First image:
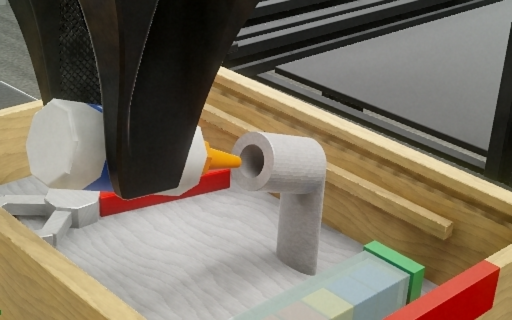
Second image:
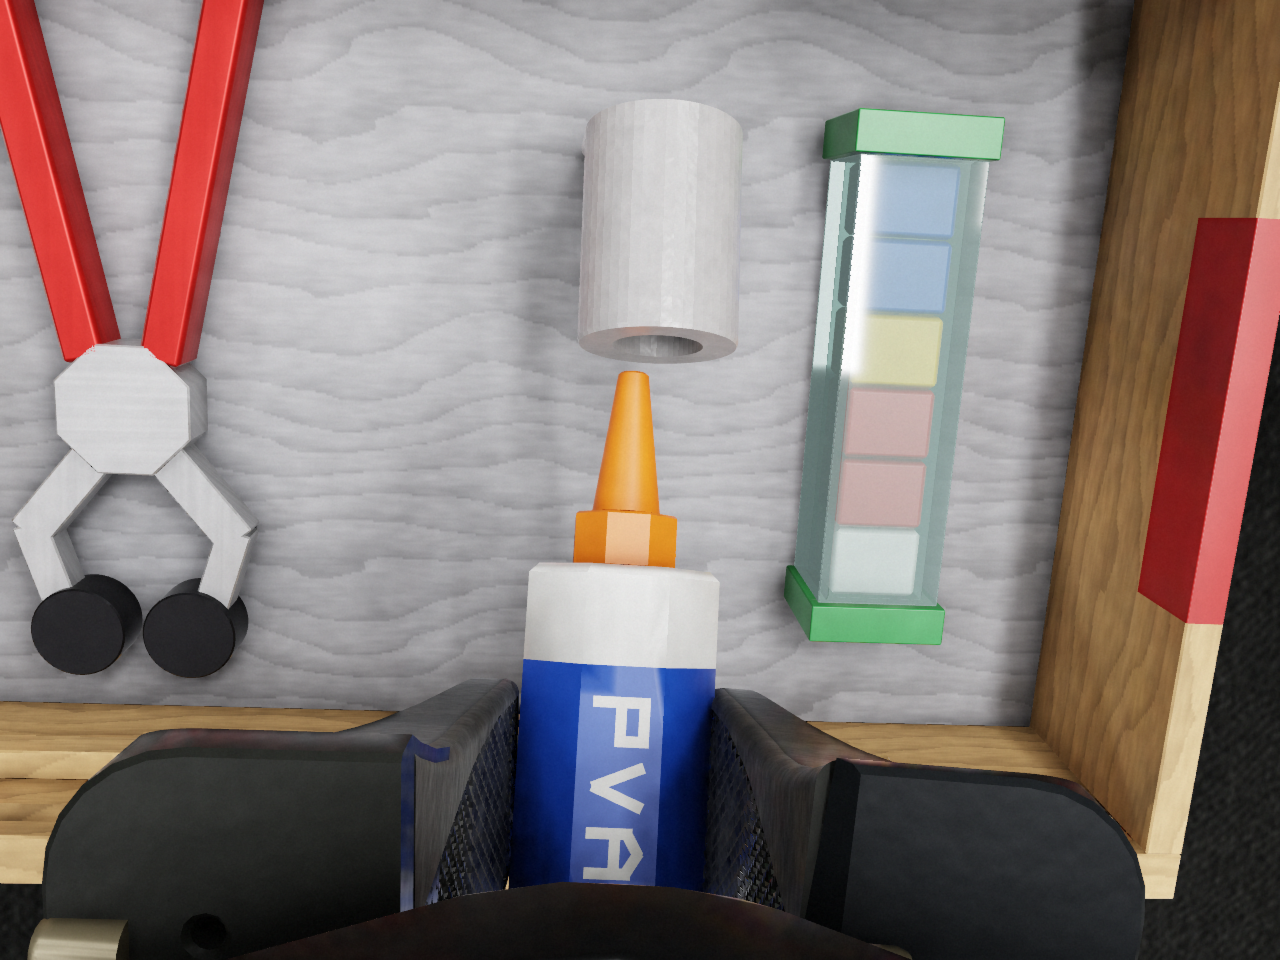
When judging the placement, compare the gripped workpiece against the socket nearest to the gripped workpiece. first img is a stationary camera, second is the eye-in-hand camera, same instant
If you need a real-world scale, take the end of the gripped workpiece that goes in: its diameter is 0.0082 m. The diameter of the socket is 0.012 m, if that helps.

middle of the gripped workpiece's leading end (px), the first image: (237, 162)
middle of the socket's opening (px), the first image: (251, 161)
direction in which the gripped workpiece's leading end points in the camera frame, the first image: [0.68, 0.07, 0.73]
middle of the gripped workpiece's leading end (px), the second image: (633, 373)
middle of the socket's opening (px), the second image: (657, 346)
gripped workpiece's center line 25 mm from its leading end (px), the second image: (623, 561)
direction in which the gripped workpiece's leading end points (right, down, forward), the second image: [0.05, -0.99, 0.13]
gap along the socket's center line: 3.4 mm
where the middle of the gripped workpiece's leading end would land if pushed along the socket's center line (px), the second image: (634, 348)
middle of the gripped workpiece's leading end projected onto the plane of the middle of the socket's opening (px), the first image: (244, 162)
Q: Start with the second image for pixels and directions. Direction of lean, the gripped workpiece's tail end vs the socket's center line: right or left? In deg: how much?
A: 1° left
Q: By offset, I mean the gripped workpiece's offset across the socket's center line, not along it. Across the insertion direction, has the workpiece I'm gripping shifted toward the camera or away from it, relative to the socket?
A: It has shifted away from the camera.
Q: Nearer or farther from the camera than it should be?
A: farther
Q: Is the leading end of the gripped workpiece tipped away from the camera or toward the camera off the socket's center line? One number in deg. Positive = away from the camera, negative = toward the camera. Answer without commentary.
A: 1
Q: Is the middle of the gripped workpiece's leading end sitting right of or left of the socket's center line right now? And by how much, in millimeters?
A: 3.0 mm left
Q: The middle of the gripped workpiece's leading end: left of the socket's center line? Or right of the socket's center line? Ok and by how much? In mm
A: 3.0 mm left
